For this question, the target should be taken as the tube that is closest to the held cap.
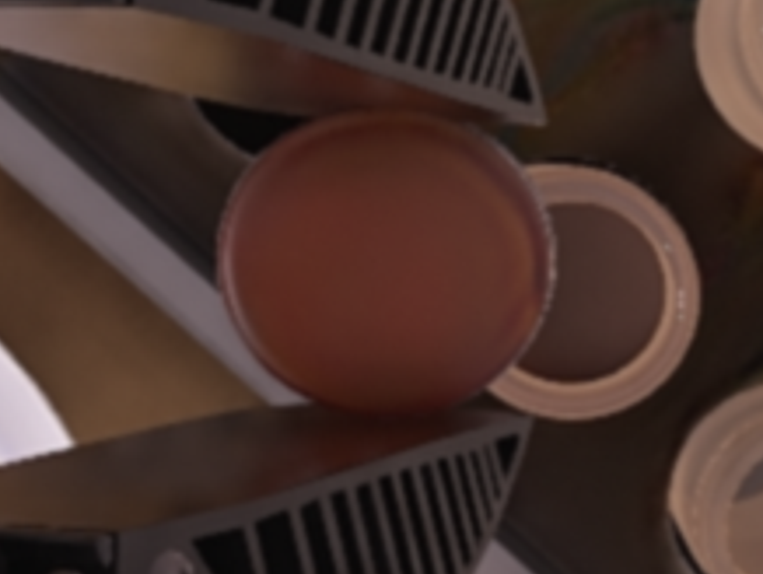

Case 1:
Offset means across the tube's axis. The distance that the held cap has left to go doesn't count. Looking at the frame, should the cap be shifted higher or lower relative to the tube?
Lower
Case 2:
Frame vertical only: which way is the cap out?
Toward the top
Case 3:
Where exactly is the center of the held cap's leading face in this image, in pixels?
[398, 257]
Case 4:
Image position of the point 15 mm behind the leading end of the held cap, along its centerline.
[387, 262]
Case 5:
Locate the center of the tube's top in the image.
[576, 299]
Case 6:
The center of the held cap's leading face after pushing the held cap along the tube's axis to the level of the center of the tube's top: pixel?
[401, 254]
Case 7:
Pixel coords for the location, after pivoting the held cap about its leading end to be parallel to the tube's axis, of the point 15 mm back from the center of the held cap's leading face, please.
[389, 265]
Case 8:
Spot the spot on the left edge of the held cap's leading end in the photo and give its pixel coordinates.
[232, 260]
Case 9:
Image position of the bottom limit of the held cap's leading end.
[403, 408]
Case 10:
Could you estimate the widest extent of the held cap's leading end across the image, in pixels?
324 px
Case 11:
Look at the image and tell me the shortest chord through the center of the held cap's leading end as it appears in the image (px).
302 px
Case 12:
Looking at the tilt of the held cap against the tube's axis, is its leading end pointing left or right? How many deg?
Right, 1°
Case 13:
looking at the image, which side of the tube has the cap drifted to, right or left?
left
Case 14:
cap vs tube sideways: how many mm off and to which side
17.6 mm, left
